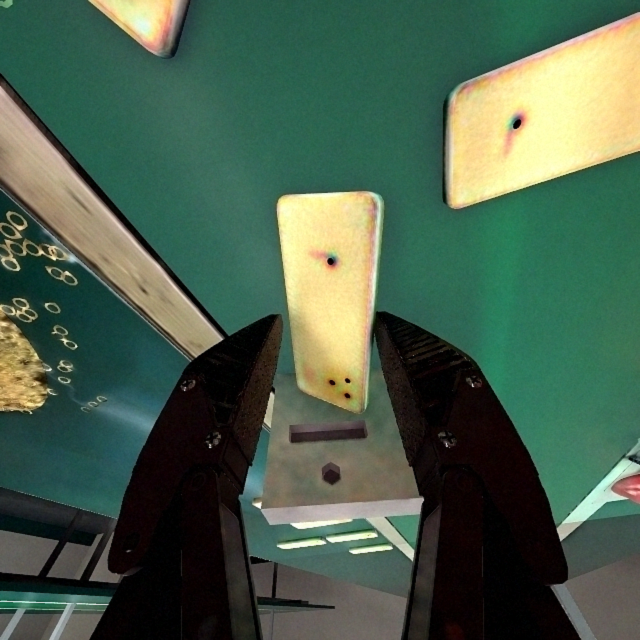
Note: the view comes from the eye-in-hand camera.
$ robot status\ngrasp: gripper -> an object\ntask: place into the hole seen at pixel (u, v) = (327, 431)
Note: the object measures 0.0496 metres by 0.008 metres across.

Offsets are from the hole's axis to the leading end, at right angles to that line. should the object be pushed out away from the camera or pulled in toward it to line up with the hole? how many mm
pulled in toward the camera, 10 mm

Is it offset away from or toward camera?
Away

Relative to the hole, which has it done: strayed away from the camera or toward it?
away

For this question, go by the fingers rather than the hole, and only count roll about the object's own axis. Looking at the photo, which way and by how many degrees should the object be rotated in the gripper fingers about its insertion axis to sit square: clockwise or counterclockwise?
counterclockwise, 27.6°

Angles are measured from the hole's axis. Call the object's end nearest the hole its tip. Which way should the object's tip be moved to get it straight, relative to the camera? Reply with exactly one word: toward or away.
away

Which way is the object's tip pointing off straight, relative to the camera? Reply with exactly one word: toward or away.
toward

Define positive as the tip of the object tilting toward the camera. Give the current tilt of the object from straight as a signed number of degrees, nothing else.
9.2

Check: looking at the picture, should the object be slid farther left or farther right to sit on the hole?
Farther left

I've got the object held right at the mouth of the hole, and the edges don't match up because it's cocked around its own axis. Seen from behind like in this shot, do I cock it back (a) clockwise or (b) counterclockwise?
b
